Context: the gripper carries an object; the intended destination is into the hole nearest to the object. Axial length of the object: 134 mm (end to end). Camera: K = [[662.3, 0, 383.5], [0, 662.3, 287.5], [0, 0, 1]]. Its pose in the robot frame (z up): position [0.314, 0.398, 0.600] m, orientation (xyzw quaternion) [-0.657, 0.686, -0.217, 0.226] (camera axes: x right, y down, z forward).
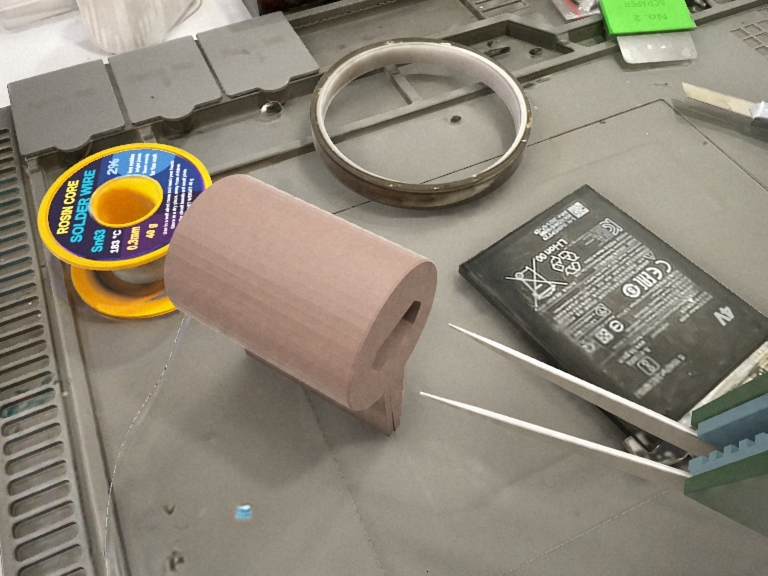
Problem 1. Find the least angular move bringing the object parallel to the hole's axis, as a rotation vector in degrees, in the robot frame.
[-6, 4, -9]
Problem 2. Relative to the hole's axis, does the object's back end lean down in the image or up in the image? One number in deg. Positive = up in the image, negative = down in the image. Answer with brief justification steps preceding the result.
Leading end at [434, 357]
50 mm back along its center line: [646, 444]
If it were straight, that would be at [646, 467]
The difference has a component of 20.9 px up in the image
At about 4.71 px/mm, that's 20.9 / 4.71 = 4.4 mm
Its back end leans asin(4.4 / 50) = 5° that way, so its leading end points down in the image
Answer: 5
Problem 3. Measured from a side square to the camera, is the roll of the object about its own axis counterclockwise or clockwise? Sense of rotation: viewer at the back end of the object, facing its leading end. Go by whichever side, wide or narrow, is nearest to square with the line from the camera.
Clockwise
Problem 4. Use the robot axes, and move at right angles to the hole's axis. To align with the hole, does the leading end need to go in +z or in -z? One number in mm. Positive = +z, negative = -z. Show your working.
Move down in the image ≈ -0.2 mm, along [-0.73, 0.50, -0.47]
Move away from the camera ≈ -0.4 mm, along [0.39, -0.26, -0.88]
z: -0.2 × -0.47 + -0.4 × -0.88 = 0.4 mm
Answer: 0.4
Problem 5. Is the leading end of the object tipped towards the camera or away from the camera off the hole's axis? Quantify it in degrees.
Towards, 11°
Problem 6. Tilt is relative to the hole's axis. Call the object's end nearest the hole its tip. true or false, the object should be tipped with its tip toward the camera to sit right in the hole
false
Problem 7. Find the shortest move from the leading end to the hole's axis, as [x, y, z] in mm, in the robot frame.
[0.0, 0.0, 0.5]
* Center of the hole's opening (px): [396, 336]
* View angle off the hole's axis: 73°
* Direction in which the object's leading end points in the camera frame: [-0.92, -0.37, 0.15]
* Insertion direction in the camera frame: [-0.84, -0.42, 0.33]
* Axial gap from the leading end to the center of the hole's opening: 10.4 mm
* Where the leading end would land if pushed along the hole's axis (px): [396, 337]
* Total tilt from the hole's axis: 12°
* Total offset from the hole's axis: 0.5 mm
